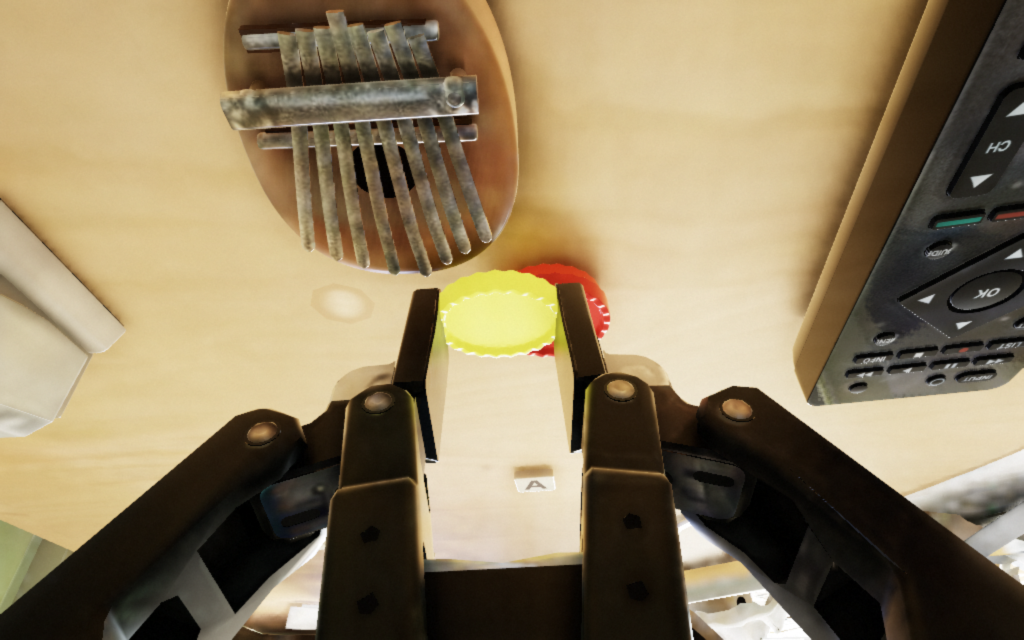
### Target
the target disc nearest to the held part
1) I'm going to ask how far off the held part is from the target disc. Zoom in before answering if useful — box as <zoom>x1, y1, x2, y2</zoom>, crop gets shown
<zoom>250, 50, 710, 510</zoom>
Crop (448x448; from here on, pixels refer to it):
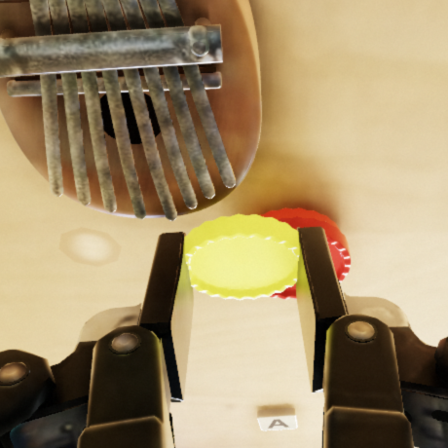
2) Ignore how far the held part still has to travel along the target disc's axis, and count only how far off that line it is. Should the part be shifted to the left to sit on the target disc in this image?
No
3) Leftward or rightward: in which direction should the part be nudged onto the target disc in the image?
Rightward
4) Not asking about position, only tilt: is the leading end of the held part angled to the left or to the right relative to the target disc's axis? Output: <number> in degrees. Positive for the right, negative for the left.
-1
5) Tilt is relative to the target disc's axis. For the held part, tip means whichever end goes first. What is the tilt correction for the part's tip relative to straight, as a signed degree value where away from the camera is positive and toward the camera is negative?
+6°
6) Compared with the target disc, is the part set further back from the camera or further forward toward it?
Further forward
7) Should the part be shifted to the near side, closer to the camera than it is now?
No
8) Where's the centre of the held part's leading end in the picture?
(242, 250)
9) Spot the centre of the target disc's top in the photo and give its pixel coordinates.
(294, 269)
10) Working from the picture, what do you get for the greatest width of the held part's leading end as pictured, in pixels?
125
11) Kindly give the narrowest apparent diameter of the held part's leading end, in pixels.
68
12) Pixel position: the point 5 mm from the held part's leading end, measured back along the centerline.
(243, 266)
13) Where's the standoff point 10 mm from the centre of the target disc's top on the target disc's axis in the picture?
(297, 298)
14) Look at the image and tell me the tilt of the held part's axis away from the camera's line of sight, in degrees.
57
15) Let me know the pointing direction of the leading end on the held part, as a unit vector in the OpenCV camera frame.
[-0.04, -0.85, 0.52]
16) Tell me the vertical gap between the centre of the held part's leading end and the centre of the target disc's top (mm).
5.0
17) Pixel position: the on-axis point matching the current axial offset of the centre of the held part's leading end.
(296, 283)
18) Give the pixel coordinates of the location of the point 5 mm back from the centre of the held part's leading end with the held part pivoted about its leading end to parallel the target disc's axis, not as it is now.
(242, 265)
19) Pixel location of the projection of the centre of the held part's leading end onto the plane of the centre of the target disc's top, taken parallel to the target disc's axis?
(242, 235)
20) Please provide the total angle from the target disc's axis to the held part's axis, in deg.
6
